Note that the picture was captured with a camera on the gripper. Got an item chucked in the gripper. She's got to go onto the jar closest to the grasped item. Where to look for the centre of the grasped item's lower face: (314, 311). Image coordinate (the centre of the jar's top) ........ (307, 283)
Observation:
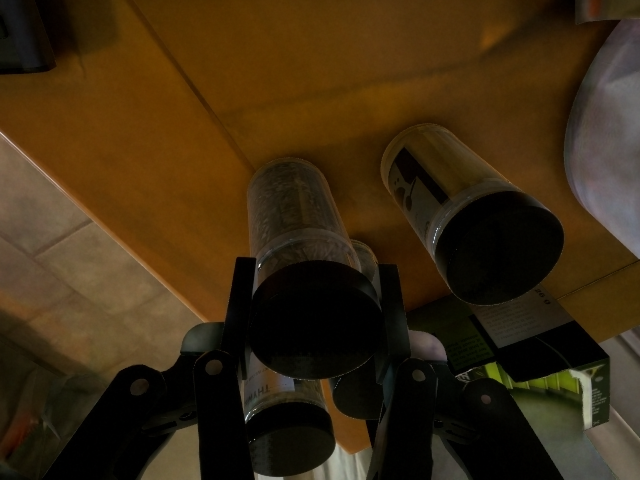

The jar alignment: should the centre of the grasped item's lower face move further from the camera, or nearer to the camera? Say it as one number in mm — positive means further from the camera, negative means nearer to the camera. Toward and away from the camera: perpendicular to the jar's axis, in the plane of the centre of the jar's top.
2.4

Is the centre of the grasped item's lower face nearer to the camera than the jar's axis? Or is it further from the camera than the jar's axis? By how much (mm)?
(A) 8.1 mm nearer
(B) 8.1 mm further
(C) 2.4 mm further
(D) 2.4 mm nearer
D

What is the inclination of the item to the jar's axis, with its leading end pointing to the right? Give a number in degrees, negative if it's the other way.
5

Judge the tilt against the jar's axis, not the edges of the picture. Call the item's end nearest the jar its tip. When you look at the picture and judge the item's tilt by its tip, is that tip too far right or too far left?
The tip is too far right.

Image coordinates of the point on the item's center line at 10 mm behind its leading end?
(316, 332)

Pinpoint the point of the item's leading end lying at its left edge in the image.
(251, 322)

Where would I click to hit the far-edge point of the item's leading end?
(324, 354)

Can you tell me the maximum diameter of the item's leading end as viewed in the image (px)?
129 px

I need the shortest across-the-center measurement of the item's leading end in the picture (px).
95 px

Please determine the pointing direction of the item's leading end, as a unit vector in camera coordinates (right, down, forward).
[-0.08, -0.55, 0.83]

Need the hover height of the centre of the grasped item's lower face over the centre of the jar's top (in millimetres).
18.0 mm

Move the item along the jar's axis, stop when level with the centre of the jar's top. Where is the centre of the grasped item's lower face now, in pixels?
(307, 278)

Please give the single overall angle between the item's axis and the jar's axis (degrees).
5°
